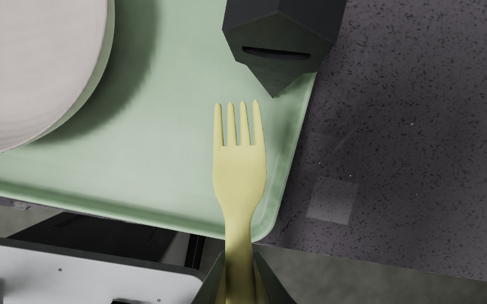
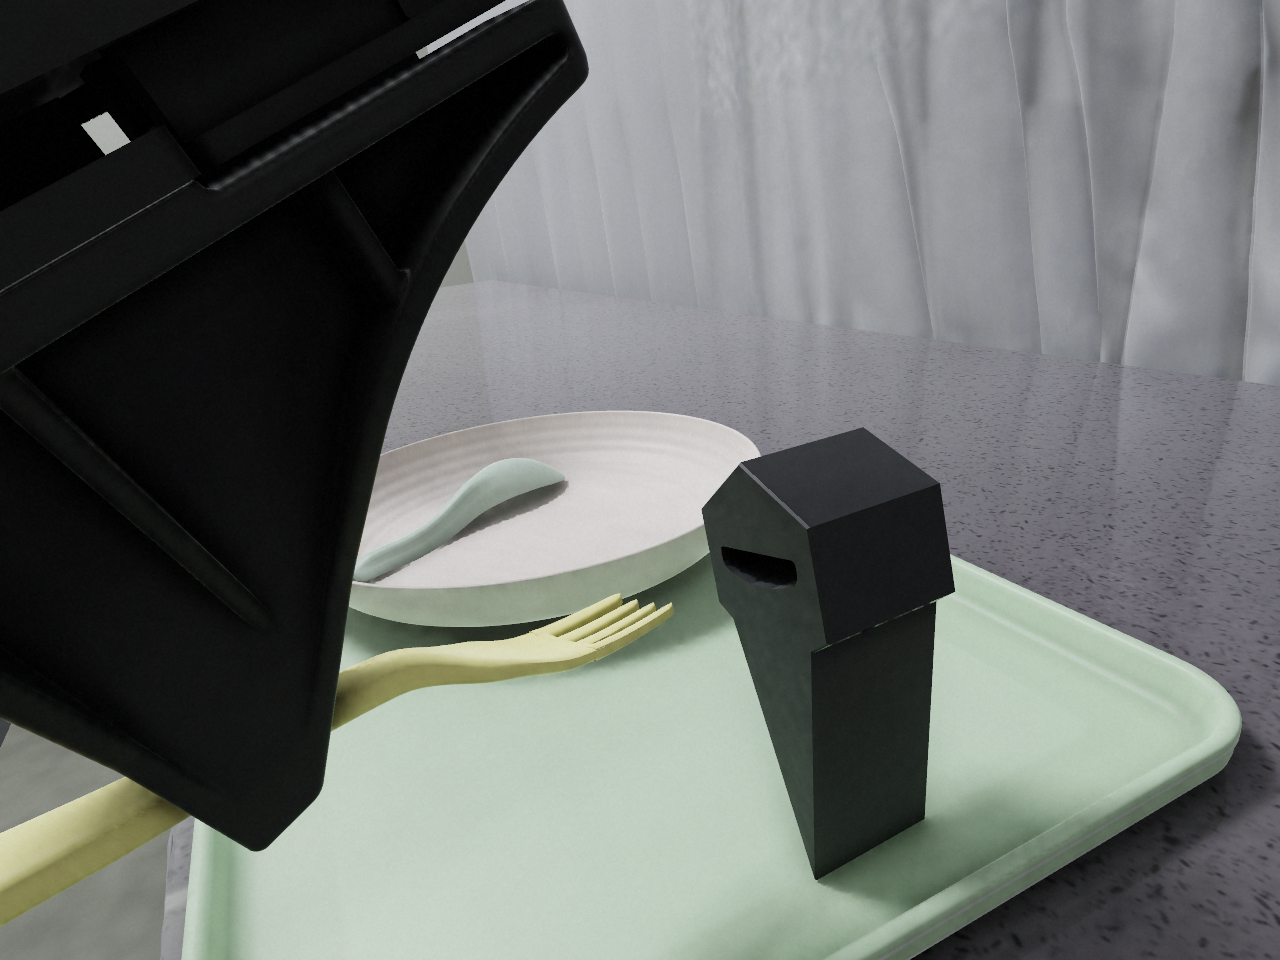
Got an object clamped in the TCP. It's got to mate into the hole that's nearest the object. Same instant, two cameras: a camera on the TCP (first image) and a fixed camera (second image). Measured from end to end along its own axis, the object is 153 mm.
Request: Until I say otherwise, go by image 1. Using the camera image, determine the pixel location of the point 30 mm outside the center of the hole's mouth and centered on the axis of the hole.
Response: [260, 124]
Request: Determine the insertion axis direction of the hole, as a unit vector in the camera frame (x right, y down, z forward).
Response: [0.20, -0.97, -0.10]
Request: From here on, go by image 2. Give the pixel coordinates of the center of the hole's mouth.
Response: [757, 569]
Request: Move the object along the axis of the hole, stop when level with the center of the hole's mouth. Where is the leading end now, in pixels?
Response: [727, 575]
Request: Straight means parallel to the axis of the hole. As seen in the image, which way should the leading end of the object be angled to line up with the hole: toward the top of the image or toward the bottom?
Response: bottom
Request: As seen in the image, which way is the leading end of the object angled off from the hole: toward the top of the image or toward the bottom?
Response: top
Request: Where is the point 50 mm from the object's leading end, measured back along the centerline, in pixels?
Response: [443, 714]
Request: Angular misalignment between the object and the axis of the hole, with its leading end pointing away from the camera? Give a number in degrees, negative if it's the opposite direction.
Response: 12
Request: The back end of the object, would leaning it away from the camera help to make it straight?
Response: Yes
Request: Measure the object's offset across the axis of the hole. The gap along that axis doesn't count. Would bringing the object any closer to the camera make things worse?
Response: No
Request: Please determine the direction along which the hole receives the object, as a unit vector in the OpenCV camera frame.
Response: [0.88, -0.25, 0.40]
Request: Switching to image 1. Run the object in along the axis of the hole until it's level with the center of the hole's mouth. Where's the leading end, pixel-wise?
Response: [245, 55]
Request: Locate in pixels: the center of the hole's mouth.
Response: [275, 54]
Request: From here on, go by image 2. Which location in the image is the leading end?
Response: [646, 604]
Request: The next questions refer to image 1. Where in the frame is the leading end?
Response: [236, 101]
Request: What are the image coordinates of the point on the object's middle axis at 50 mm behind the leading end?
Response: [240, 201]
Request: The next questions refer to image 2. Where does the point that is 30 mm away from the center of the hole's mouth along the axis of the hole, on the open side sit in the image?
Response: [634, 613]
